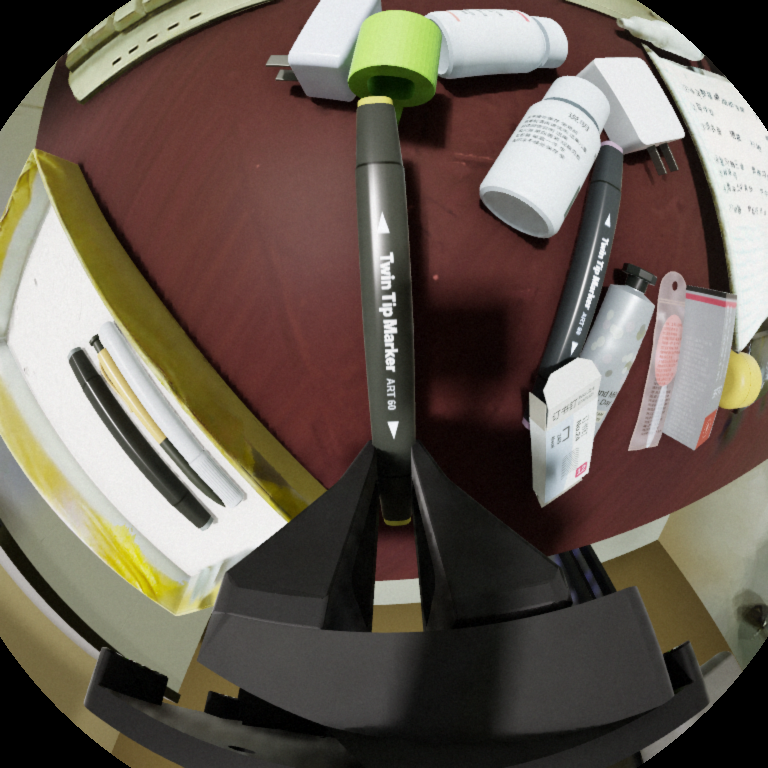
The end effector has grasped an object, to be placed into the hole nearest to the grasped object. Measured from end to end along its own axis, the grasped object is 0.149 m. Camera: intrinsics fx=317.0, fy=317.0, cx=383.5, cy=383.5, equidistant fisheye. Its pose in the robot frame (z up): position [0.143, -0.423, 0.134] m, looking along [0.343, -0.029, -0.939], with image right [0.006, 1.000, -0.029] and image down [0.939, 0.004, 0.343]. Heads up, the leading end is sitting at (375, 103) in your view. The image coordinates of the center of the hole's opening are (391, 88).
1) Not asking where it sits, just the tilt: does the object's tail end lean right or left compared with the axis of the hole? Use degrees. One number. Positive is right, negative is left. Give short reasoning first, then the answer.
Leading end at (375, 103)
50 mm back along its center line: (384, 247)
If it were straight, that would be at (353, 246)
The difference has a component of 30.2 px right
At about 3.35 px/mm, that's 30.2 / 3.35 = 9.0 mm
Its tail end leans asin(9.0 / 50) = 10° that way, so its leading end points left
So: 10
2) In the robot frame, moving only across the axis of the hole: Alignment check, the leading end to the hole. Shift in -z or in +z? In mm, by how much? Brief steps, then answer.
Move right ≈ 4.2 mm, along [0.13, 0.98, -0.11]
Move away from the camera ≈ 3.3 mm, along [-0.01, -0.11, -0.99]
z: 4.2 × -0.11 + 3.3 × -0.99 = -3.7 mm
So: 3.7 mm -z
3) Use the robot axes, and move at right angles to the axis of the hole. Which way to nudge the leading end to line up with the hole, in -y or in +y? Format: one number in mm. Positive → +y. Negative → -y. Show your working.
Move right ≈ 4.2 mm, along [0.13, 0.98, -0.11]
Move away from the camera ≈ 3.3 mm, along [-0.01, -0.11, -0.99]
y: 4.2 × 0.98 + 3.3 × -0.11 = 3.8 mm
So: 3.8
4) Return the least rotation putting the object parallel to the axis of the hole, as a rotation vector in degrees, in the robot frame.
[0, 1, -11]
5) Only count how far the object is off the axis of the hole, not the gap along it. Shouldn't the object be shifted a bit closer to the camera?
No
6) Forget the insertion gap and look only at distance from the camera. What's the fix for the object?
Move it away from the camera.
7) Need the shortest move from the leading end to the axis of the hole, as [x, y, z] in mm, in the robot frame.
[0.5, 3.8, -3.7]
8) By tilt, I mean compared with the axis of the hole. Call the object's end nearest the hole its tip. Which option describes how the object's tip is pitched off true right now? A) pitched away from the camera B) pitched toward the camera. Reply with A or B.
A
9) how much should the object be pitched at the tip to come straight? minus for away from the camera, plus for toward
+2°
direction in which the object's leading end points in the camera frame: [-0.06, -0.95, -0.32]
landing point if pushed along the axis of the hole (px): (379, 81)
